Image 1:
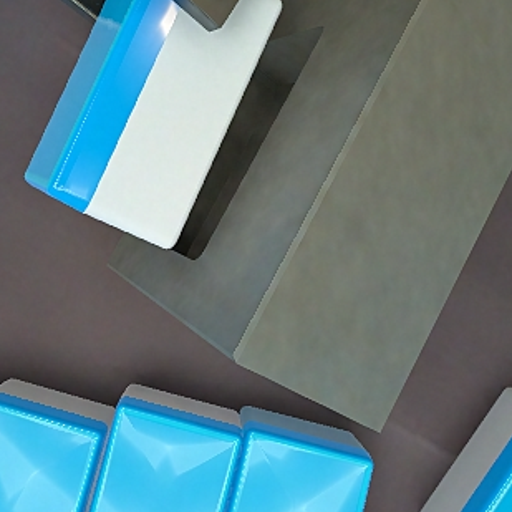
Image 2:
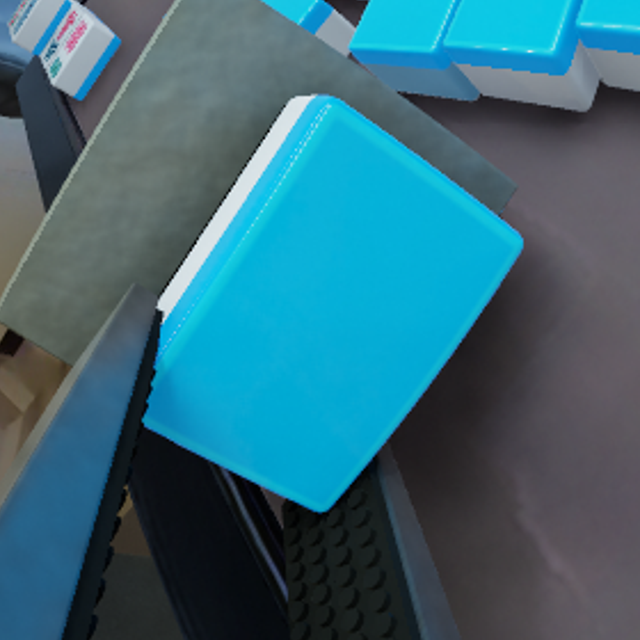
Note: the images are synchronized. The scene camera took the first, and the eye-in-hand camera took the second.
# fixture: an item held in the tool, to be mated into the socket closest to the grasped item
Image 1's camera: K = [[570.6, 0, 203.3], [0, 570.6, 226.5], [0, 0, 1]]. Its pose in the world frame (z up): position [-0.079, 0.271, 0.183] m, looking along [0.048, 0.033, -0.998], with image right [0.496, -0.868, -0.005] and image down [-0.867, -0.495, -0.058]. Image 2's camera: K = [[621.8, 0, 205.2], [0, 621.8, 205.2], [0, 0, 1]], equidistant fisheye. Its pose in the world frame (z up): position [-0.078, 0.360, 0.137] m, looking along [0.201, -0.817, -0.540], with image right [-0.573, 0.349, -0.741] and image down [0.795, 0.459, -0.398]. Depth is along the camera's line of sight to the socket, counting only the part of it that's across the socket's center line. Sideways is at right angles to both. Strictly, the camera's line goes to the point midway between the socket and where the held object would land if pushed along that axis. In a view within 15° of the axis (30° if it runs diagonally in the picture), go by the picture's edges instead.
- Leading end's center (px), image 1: (193, 126)
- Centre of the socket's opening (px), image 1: (219, 140)
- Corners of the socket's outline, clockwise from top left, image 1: (236, 51), (327, 23), (197, 262), (134, 232)
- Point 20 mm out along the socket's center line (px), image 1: (145, 88)
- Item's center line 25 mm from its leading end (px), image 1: (86, 67)
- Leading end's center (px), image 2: (299, 280)
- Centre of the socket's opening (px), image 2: (296, 275)
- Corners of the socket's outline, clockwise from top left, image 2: (291, 94), (459, 211), (297, 426), (133, 334)
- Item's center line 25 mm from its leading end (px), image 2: (332, 333)
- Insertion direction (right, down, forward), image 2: [0.03, -0.22, 0.97]
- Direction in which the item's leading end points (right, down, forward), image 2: [-0.03, -0.16, 0.99]
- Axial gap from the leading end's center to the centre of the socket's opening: 7.4 mm
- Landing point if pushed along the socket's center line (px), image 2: (294, 266)
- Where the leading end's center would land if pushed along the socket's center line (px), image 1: (219, 145)
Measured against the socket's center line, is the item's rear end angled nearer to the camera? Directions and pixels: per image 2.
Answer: Yes
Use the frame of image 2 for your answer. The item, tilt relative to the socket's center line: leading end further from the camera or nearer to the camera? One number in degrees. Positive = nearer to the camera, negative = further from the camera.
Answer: -2
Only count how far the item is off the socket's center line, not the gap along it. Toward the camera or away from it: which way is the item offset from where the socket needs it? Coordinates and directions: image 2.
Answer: Toward
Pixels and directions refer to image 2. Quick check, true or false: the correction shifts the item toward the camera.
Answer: False
